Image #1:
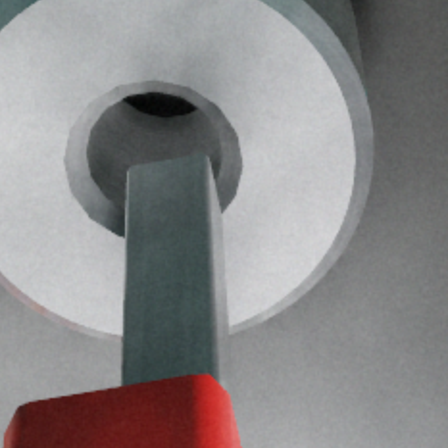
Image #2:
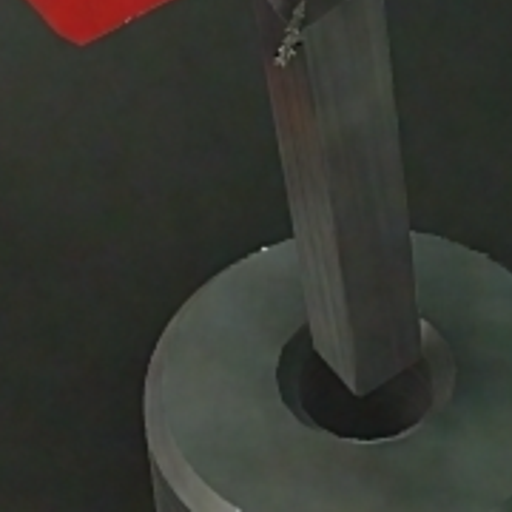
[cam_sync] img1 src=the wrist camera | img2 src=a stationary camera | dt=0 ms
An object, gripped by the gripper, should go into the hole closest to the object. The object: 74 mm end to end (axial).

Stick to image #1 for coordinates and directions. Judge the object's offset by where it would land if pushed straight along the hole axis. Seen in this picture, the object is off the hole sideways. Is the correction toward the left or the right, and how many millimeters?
Toward the left, 2.4 mm

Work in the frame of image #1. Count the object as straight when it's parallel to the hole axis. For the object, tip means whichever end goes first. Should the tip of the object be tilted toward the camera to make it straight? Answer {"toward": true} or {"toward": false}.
{"toward": false}

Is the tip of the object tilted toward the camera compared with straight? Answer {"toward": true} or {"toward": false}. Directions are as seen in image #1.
{"toward": true}

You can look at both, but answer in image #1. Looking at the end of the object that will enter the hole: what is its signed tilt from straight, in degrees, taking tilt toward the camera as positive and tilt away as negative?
6°

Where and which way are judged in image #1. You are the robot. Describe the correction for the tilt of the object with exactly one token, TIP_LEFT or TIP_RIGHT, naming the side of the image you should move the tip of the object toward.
TIP_RIGHT
